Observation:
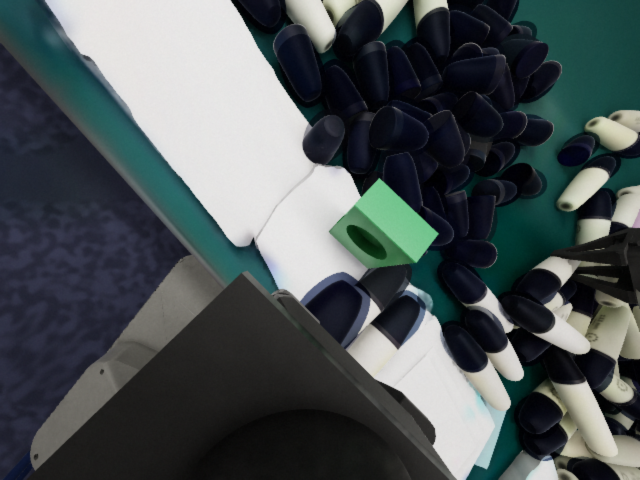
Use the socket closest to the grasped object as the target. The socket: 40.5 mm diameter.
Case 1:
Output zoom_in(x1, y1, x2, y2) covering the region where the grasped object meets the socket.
zoom_in(310, 200, 490, 380)
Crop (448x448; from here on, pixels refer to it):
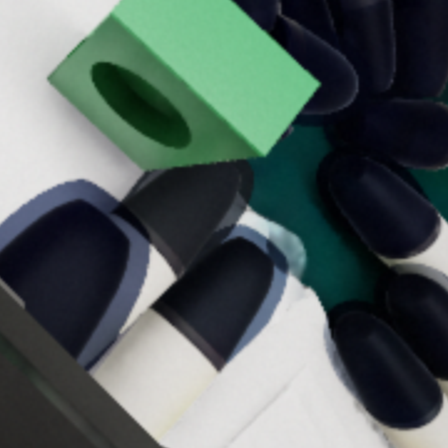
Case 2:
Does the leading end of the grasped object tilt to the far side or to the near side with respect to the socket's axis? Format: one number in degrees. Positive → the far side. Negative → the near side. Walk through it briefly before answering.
If it were straight, the grasped object would be seen about 78° from end-on
It's seen about 77° from end-on
Its tail end leans 78 - 77 = 1° to the near side, so its leading end points to the far side
Answer: 1
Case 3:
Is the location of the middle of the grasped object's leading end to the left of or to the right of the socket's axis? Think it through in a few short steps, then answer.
Leading end at (115, 206), socket at (138, 106)
Gap along the axis ≈ 34.8 mm
Pushed straight in, it lands at (190, 116)
Its miss has a component of 46.1 px right
Scale that way ≈ 3.29 px/mm
Offset = 46.1 / 3.29 = 14.0 mm
Answer: Right
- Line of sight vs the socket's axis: 69°
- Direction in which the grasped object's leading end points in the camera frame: [0.67, -0.70, 0.26]
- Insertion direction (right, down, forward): [0.66, -0.71, 0.24]
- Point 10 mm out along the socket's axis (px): (119, 128)
